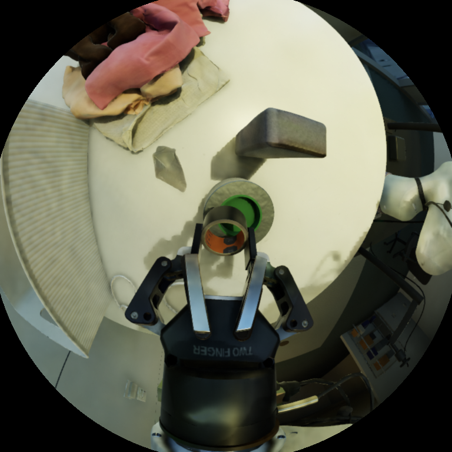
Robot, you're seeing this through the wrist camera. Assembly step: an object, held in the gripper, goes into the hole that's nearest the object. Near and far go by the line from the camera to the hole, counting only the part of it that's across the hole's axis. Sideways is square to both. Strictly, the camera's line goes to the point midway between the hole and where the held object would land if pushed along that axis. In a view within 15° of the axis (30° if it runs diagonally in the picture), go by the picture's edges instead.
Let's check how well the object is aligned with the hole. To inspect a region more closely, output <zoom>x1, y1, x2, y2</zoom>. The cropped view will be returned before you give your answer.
<zoom>170, 150, 290, 270</zoom>
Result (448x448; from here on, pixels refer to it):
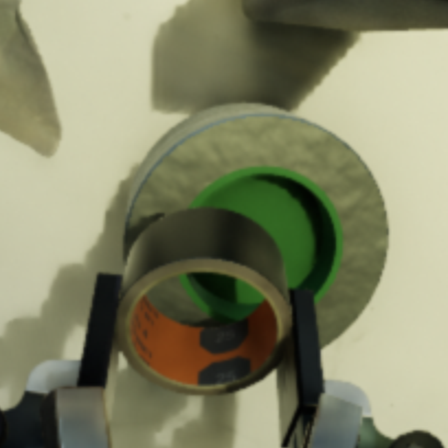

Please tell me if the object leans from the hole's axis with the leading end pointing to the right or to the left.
Right

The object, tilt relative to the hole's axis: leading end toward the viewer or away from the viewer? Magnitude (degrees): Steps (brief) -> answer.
Leading end at (205, 276)
20 mm back along its center line: (204, 320)
If it were straight, that would be at (212, 304)
The difference has a component of 12.6 px away from the viewer
At about 3.49 px/mm, that's 12.6 / 3.49 = 3.6 mm
Its back end leans asin(3.6 / 20) = 10° that way, so its leading end points toward the viewer
Answer: 10° toward

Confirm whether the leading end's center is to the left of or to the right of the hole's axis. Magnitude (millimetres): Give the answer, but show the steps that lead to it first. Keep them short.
Leading end at (205, 276), hole at (261, 250)
Gap along the axis ≈ 21.0 mm
Pushed straight in, it lands at (199, 253)
Its miss has a component of 57.9 px to the left
Scale that way ≈ 3.1 px/mm
Offset = 57.9 / 3.1 = 18.7 mm
Answer: 18.7 mm left
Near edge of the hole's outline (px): (233, 179)
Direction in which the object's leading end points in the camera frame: [0.01, -0.58, 0.81]
